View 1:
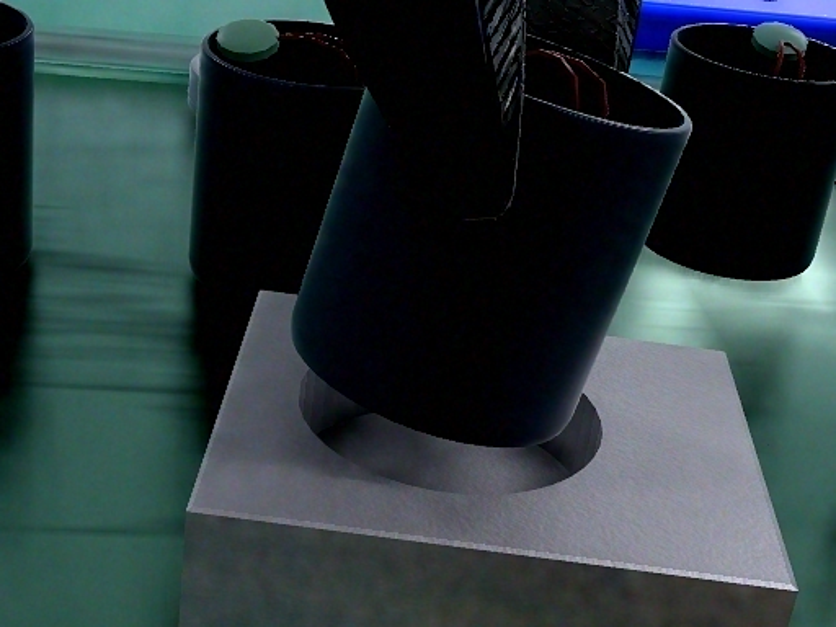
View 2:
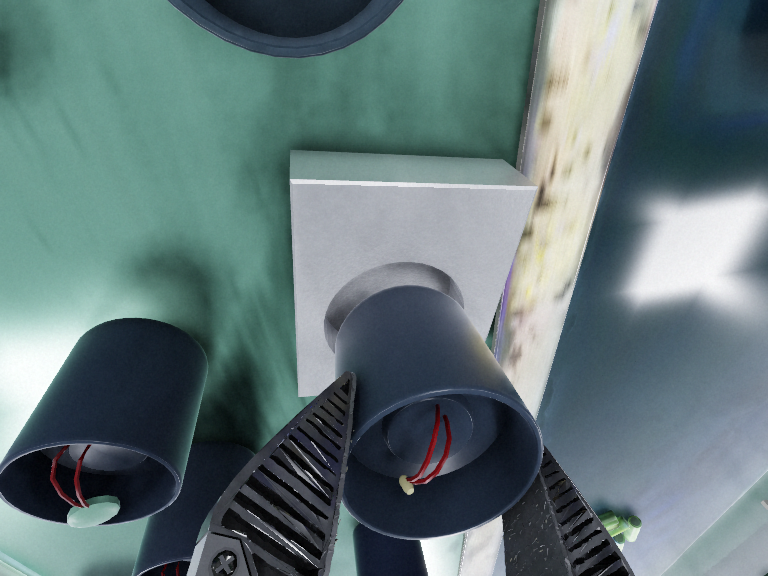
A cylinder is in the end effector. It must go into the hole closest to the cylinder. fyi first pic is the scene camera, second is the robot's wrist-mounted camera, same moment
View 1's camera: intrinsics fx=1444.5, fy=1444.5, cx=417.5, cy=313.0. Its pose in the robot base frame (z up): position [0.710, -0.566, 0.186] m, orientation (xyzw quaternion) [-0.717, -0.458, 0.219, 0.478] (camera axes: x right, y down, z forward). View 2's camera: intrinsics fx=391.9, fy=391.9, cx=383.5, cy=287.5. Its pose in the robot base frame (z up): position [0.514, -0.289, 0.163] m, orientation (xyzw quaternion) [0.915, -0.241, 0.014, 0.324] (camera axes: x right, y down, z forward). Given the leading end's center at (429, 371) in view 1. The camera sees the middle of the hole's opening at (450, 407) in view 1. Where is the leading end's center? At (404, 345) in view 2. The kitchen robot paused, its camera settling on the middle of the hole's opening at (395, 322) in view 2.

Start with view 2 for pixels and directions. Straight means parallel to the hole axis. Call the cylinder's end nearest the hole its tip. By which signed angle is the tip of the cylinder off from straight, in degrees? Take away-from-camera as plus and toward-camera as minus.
+12°
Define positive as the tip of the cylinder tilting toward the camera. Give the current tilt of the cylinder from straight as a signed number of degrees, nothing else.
-12
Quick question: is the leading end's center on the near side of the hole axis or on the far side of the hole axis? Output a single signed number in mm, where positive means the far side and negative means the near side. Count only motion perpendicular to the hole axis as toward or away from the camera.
6.5
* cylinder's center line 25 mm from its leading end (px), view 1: (467, 267)
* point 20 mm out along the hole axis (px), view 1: (463, 326)
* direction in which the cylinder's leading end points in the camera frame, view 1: [-0.32, 0.88, 0.36]
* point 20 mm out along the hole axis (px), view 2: (405, 353)
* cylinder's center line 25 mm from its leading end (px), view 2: (414, 380)
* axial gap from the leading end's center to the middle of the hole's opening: 9.5 mm
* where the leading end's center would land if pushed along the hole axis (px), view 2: (399, 331)
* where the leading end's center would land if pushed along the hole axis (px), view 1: (423, 410)
